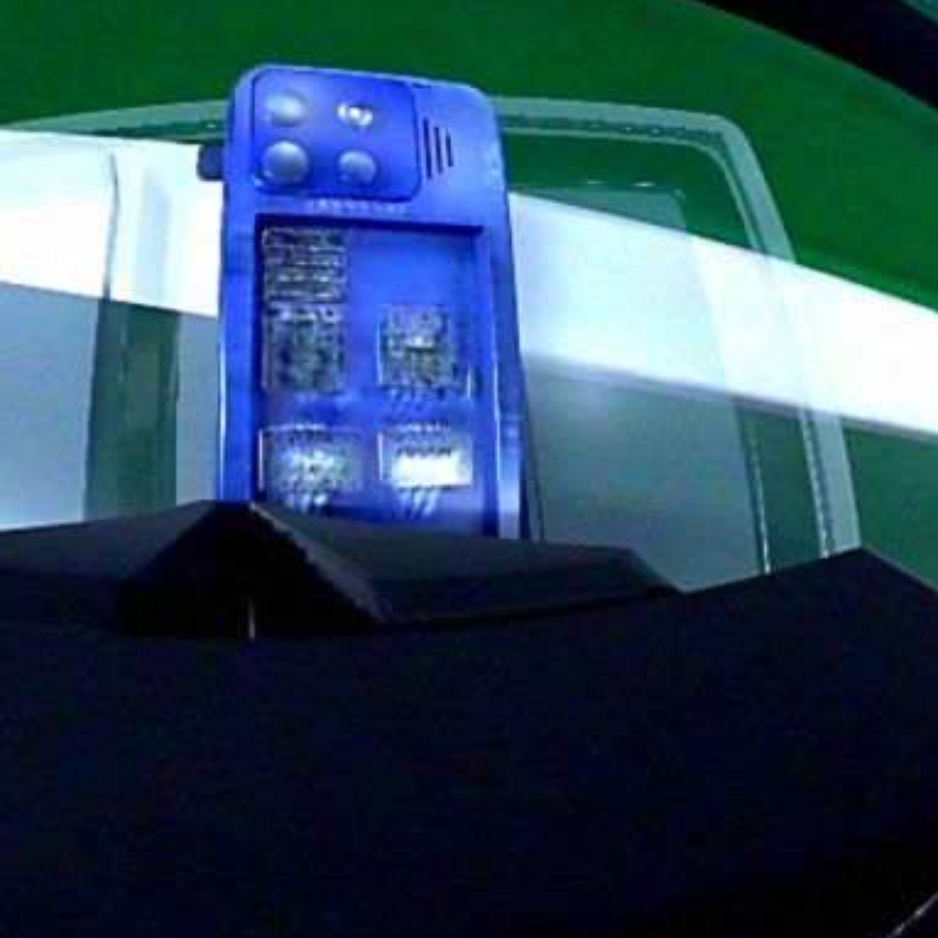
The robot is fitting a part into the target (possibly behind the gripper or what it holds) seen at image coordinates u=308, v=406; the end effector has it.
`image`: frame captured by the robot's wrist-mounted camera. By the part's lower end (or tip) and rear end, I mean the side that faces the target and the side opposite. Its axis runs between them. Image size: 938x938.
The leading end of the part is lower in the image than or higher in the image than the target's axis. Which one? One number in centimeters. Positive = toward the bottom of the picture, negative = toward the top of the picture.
0.47
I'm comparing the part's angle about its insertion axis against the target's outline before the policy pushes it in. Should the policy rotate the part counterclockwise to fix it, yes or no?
Yes.
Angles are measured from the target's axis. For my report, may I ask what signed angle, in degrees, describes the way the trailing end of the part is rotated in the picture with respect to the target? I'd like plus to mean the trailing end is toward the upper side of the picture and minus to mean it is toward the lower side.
-12°
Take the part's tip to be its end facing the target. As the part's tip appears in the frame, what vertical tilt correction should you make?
Tip tilted down
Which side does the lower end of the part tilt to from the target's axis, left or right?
Left
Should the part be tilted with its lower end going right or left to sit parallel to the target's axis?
Right
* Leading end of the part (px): (347, 406)
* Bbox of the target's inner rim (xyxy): [120, 119, 521, 772]
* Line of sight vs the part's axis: 12°
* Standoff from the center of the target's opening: 1.66 cm
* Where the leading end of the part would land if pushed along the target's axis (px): (343, 427)
